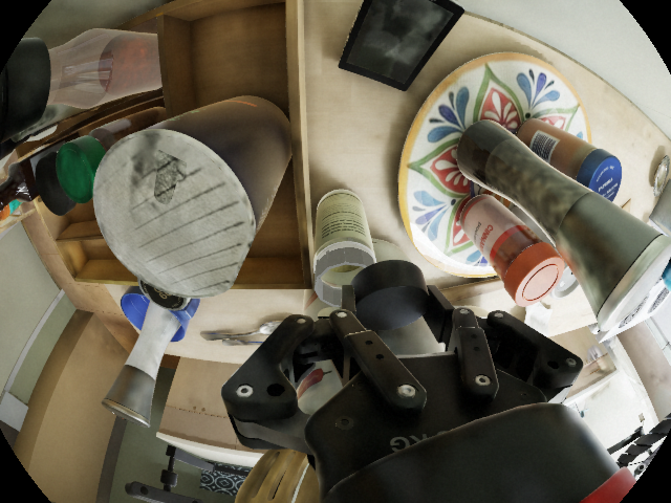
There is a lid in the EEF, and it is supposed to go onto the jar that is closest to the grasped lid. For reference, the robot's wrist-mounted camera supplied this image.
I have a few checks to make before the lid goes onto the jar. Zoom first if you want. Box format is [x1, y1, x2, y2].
[260, 170, 480, 390]
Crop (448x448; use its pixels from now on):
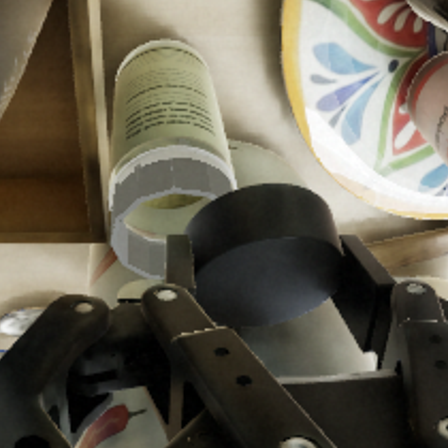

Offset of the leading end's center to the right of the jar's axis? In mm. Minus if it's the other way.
26.1

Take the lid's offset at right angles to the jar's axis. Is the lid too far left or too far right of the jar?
right

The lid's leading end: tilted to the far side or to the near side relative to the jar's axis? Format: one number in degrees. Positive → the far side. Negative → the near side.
-6

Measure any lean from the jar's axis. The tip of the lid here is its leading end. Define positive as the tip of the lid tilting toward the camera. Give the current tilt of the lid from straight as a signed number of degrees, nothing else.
6

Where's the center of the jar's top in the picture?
[177, 239]

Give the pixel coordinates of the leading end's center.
[258, 236]

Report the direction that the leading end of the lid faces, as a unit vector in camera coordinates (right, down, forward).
[-0.02, -0.68, 0.73]

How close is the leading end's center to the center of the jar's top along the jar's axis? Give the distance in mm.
4.6 mm

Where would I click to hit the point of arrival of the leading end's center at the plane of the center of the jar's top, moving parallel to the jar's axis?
[255, 226]

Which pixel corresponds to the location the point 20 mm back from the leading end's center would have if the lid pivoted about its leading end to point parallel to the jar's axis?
[269, 284]
